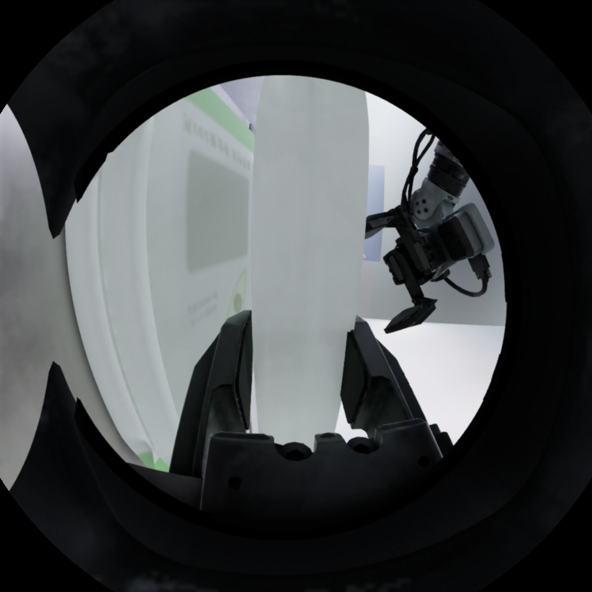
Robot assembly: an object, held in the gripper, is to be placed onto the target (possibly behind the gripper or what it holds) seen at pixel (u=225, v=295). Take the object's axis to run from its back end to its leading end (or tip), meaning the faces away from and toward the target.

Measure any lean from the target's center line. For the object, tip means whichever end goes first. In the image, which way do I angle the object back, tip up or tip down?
Tip up

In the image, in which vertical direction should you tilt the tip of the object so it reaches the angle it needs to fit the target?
Up

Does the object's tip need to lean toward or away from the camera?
It needs to lean away from the camera.

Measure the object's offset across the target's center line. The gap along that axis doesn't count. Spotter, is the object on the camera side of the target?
Yes

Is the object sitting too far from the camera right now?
No
